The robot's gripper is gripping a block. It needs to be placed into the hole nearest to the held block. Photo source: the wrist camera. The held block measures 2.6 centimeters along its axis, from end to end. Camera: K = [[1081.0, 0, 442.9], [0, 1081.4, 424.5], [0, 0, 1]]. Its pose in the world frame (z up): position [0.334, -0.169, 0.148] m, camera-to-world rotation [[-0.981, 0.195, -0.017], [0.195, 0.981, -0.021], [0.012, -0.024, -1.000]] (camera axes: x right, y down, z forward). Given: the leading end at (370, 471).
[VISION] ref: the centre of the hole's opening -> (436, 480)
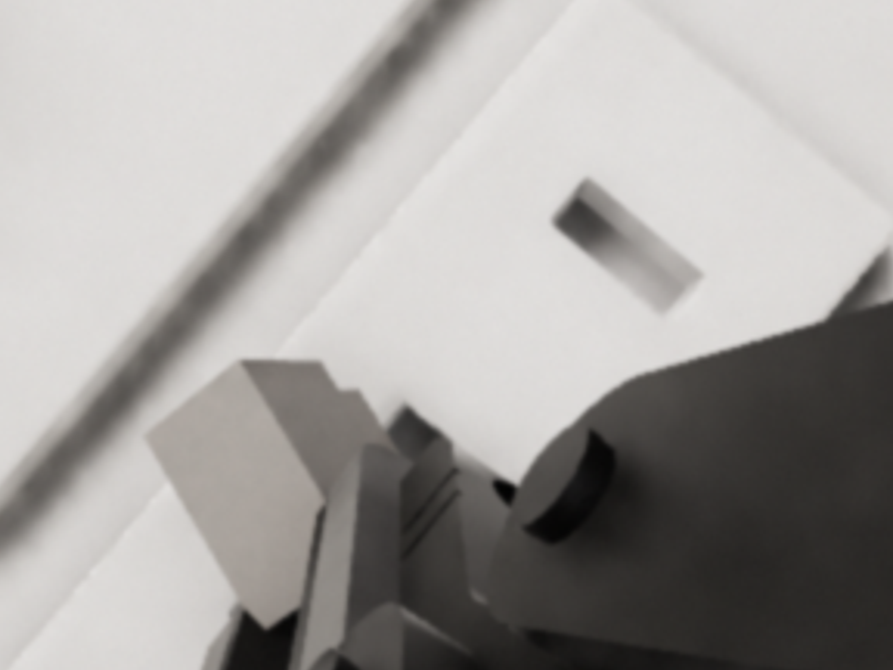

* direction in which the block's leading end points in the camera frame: [0.35, -0.05, 0.94]

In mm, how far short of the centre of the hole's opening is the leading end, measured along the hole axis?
Hard to tell when looking along the axis: probably 4 to 19 mm. A side view would help.
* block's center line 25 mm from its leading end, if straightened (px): (354, 476)
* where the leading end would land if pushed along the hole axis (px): (376, 468)

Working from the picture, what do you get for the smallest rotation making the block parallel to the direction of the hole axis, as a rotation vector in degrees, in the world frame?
[0, -22, 0]

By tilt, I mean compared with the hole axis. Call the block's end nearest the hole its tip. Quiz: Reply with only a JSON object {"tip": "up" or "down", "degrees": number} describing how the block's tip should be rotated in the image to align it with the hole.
{"tip": "down", "degrees": 4}

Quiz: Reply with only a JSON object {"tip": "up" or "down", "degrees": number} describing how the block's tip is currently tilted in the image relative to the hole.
{"tip": "up", "degrees": 4}

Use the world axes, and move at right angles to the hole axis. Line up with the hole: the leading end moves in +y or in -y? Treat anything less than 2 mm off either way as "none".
+y

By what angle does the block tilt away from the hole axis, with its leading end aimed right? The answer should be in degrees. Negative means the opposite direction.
21

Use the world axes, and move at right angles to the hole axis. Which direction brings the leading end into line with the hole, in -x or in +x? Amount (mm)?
-x, 7 mm

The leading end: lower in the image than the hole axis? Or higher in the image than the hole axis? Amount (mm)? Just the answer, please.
higher, 1 mm

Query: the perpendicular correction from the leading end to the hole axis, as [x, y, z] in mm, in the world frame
[-7.0, 2.8, 0.0]
